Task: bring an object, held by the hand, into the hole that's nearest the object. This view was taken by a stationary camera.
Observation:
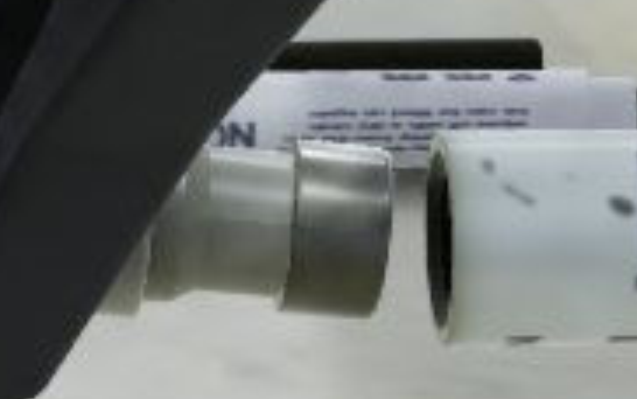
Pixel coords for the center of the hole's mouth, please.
(438, 240)
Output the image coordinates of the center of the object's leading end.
(379, 235)
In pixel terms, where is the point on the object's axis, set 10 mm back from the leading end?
(228, 220)
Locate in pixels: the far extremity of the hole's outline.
(426, 240)
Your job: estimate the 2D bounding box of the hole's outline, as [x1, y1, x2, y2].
[426, 150, 451, 330]
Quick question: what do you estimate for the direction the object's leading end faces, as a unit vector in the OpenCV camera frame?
[0.97, 0.09, 0.24]
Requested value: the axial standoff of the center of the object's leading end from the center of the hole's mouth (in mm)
4 mm
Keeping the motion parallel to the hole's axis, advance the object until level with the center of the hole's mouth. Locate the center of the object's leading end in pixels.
(439, 234)
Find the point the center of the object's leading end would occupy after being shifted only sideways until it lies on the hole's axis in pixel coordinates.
(378, 241)
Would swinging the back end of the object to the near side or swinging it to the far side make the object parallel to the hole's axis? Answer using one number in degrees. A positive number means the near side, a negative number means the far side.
-1
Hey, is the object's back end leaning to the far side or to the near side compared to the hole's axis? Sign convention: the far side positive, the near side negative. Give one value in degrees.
-1
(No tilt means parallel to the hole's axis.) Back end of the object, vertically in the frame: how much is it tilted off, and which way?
7°, up
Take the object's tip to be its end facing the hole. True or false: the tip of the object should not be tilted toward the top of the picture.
False
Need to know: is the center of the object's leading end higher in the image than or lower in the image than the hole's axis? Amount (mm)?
0 mm
